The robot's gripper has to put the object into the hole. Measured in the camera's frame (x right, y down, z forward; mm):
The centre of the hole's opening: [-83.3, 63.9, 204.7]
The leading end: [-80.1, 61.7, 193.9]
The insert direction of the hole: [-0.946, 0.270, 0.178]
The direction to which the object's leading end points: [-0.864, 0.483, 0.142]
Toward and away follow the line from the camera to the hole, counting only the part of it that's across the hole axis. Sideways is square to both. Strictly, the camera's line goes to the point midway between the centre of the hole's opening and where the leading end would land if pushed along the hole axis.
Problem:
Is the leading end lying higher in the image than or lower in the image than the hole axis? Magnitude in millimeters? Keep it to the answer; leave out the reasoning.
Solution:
0.8 mm lower

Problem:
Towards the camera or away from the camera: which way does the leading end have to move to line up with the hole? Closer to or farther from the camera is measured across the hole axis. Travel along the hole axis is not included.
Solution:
Away

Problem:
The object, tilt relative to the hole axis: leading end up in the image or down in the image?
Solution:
Down
